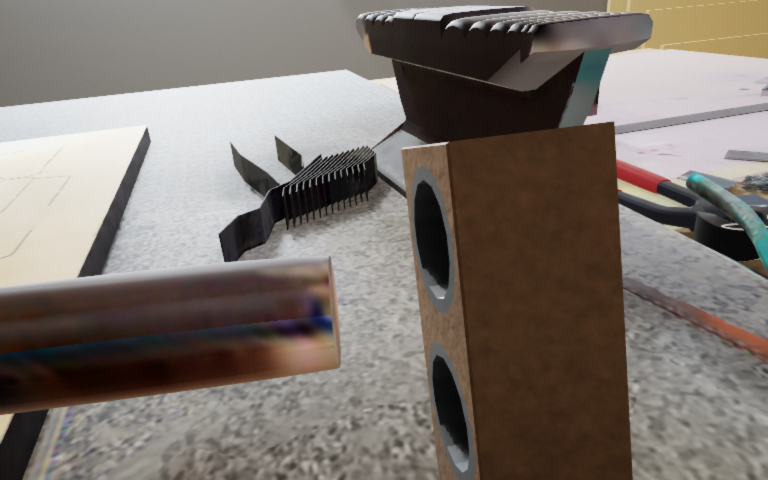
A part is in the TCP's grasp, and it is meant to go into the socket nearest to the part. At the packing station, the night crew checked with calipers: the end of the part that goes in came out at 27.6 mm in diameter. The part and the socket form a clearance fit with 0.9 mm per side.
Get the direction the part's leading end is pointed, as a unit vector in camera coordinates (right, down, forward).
[0.99, -0.10, 0.07]
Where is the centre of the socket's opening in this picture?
[430, 239]
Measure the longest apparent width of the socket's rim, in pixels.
120 px
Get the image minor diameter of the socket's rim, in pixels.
30 px
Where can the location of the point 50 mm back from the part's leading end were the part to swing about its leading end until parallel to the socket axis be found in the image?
[104, 350]
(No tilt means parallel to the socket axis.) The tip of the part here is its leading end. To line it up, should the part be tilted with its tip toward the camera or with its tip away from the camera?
Tilt it 6° with its tip away from the camera.
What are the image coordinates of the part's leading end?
[336, 310]
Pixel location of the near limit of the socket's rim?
[446, 233]
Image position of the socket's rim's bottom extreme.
[440, 299]
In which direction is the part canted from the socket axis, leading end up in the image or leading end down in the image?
down
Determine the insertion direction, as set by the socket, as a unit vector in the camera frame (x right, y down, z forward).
[0.97, -0.15, 0.17]
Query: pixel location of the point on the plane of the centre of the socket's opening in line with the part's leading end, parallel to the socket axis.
[442, 292]
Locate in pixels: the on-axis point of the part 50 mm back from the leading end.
[111, 335]
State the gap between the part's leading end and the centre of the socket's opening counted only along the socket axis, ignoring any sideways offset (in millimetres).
25.2 mm
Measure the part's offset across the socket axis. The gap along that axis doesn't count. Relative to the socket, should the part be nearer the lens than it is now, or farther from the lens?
Farther
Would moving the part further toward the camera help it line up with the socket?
No
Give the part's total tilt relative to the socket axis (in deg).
6 deg
